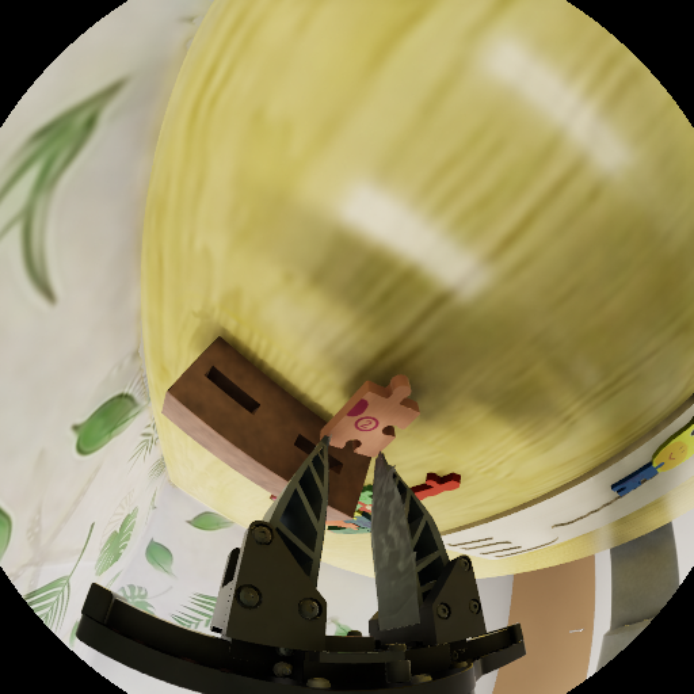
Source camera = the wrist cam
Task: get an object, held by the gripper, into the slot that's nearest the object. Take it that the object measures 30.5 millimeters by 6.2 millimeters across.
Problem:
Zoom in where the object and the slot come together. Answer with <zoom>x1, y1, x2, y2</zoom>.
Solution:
<zoom>260, 290, 520, 550</zoom>
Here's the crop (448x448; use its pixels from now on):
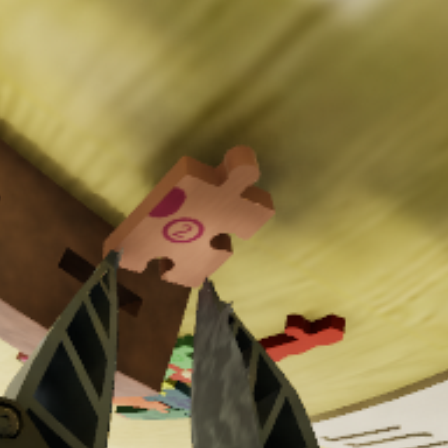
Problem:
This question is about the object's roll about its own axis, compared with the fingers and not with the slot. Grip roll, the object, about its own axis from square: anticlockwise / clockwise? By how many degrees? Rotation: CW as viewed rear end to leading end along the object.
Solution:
anticlockwise, 7 degrees
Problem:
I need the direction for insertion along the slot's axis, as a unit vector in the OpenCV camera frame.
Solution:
[-0.61, 0.49, 0.62]
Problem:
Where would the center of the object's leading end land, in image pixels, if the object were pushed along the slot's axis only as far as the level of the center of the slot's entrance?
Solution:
[103, 285]
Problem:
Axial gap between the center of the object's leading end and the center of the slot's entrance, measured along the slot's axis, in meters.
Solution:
0.0241 m
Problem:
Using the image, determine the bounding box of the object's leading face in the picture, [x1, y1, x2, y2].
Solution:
[102, 242, 196, 289]
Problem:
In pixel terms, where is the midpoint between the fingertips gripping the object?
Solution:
[171, 251]
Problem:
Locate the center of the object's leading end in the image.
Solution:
[150, 267]
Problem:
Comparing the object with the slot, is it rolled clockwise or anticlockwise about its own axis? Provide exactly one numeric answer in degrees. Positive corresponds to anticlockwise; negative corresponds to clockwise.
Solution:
14
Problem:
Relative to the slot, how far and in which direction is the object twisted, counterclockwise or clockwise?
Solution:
It's twisted 14° counterclockwise.
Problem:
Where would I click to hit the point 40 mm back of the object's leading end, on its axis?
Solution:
[241, 182]
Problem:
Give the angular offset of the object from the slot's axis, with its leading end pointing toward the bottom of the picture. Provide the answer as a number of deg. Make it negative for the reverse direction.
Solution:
14
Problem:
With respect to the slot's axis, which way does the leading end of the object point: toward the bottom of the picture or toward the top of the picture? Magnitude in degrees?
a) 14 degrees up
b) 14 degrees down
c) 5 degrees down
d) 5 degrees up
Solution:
b
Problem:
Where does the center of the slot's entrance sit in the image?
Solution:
[102, 283]
